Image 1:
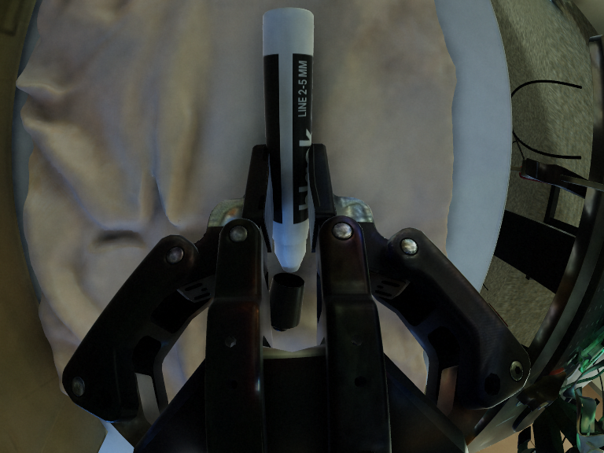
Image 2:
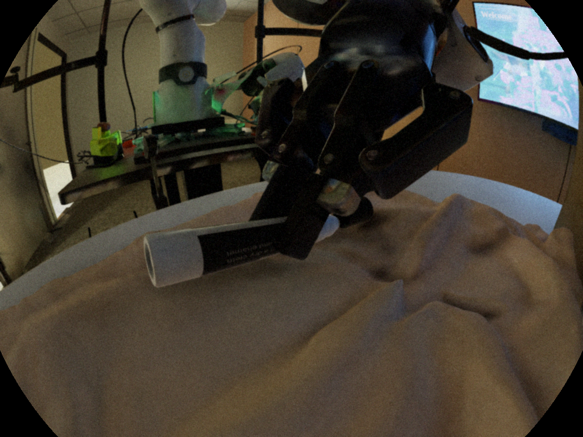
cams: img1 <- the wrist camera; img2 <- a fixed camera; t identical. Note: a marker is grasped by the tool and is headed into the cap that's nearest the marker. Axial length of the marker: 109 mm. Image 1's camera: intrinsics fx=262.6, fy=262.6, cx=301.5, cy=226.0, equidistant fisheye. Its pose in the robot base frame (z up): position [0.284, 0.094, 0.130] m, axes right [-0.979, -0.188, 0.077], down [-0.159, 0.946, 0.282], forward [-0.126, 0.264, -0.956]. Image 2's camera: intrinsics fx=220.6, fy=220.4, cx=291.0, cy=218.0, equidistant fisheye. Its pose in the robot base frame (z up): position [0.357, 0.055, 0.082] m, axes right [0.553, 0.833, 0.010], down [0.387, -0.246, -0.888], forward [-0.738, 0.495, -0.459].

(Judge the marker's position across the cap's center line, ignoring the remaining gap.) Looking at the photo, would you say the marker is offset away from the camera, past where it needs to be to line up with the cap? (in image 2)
Yes
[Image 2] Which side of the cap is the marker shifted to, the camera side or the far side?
The far side, 1.6 mm.
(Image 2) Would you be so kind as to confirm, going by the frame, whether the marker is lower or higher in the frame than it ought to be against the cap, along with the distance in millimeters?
Lower, 2.2 mm
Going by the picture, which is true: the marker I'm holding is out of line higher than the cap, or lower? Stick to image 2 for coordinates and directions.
lower
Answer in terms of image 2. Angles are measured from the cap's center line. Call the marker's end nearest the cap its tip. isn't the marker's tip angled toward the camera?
no
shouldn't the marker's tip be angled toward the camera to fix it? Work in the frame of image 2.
yes
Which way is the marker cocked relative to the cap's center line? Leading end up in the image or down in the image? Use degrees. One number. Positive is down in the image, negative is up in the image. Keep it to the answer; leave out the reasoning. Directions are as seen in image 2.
4
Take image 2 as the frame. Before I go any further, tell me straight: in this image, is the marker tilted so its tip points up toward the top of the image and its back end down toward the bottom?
No
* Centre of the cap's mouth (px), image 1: [289, 279]
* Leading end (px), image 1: [290, 267]
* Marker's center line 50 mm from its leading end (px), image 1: [288, 166]
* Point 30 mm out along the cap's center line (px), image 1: [300, 220]
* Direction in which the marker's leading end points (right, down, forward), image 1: [-0.01, 0.87, 0.50]
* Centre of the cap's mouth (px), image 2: [341, 217]
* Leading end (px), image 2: [334, 222]
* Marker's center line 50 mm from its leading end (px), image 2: [277, 235]
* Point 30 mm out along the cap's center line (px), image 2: [304, 230]
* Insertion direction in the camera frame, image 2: [0.83, -0.25, 0.49]
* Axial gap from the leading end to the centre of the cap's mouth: 5.5 mm
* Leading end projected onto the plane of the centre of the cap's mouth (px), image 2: [340, 220]
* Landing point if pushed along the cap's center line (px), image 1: [288, 277]
